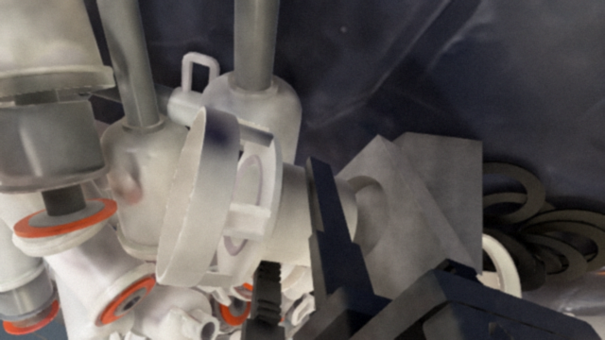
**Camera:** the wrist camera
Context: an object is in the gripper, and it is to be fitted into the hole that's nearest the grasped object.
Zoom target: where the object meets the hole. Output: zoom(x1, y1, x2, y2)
zoom(100, 0, 440, 340)
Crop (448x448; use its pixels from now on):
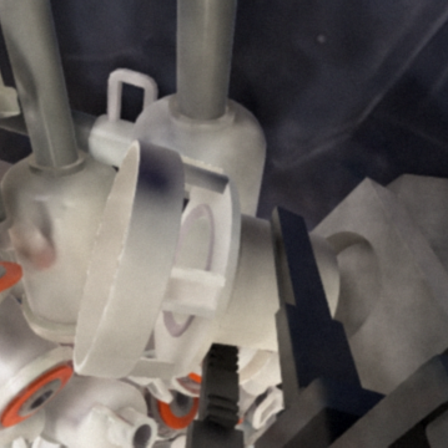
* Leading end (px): (303, 292)
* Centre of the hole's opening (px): (332, 286)
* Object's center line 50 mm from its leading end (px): (195, 270)
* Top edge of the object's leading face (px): (317, 234)
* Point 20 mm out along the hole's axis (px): (301, 274)
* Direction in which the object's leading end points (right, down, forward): [0.87, 0.24, 0.43]
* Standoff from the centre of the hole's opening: 24.7 mm
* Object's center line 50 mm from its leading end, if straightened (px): (205, 256)
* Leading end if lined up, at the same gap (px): (294, 271)

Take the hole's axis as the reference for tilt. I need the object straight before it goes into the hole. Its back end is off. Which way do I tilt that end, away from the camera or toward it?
Toward the camera.

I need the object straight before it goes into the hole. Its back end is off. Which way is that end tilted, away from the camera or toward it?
Away from the camera.

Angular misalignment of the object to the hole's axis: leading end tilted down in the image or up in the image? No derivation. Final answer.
Up

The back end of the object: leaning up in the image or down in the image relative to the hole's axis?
Down

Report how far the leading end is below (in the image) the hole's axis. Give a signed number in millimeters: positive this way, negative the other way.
7.2

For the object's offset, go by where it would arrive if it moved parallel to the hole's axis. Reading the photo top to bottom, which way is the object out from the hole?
Toward the bottom

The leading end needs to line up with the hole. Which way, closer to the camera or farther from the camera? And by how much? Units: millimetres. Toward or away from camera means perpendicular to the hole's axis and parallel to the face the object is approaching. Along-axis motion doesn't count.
Farther, 11.2 mm

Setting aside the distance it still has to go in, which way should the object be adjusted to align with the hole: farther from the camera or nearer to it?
Farther
